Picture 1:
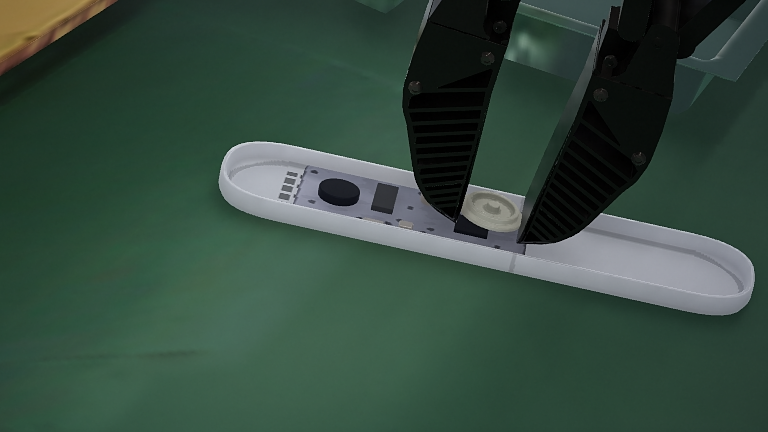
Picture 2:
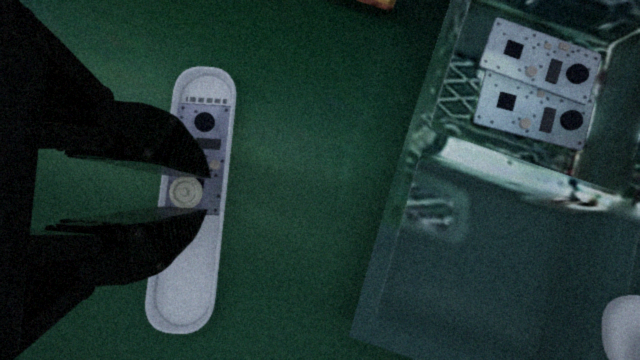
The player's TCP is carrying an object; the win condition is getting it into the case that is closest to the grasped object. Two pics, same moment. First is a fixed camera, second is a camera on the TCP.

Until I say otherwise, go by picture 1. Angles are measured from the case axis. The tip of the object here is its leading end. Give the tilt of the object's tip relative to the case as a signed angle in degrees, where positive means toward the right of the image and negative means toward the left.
-5.5°

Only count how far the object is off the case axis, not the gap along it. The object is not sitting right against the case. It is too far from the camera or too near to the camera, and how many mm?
Too near to the camera, by 2.1 mm.
